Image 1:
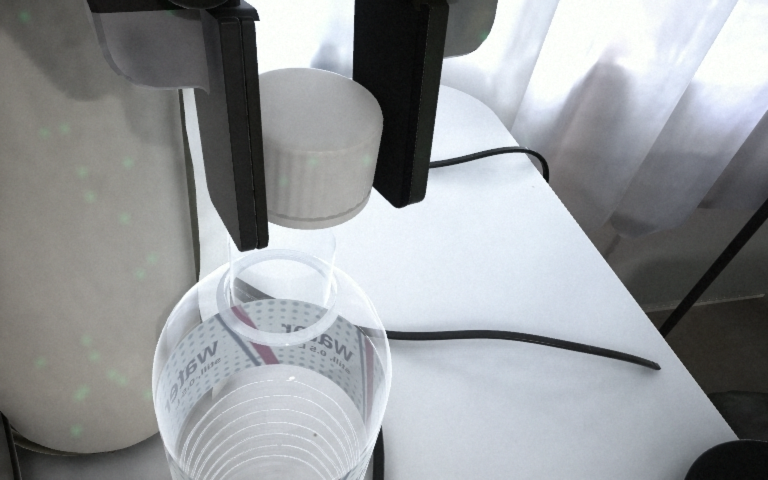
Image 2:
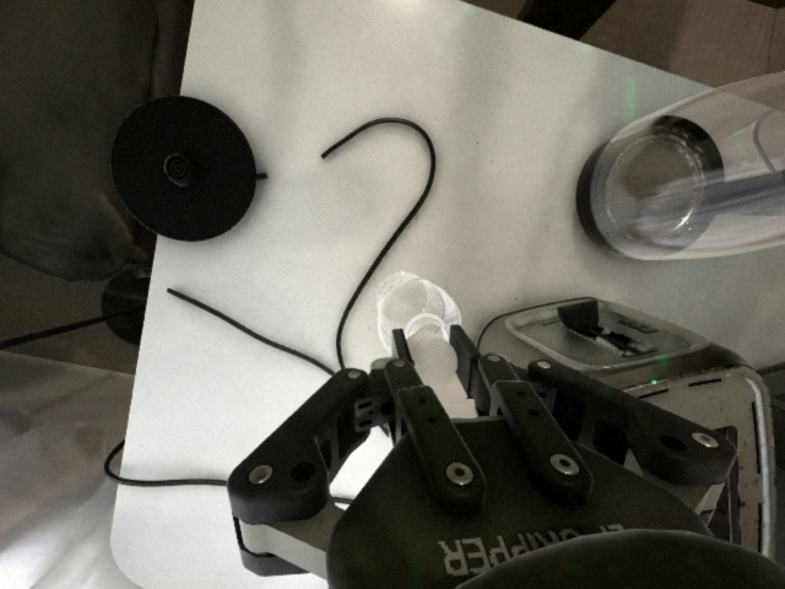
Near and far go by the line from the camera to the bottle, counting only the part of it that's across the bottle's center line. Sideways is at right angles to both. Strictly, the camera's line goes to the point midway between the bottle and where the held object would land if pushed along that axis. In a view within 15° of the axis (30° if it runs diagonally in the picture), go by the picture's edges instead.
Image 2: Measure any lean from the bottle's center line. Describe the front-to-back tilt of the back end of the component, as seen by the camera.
Leaning toward the camera
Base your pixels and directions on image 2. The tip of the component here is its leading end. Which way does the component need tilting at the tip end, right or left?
Right
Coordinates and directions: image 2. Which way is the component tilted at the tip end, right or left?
Left
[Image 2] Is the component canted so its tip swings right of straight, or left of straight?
Left
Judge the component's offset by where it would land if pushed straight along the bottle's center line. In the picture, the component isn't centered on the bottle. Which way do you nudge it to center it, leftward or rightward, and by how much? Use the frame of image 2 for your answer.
Rightward, 6.3 mm
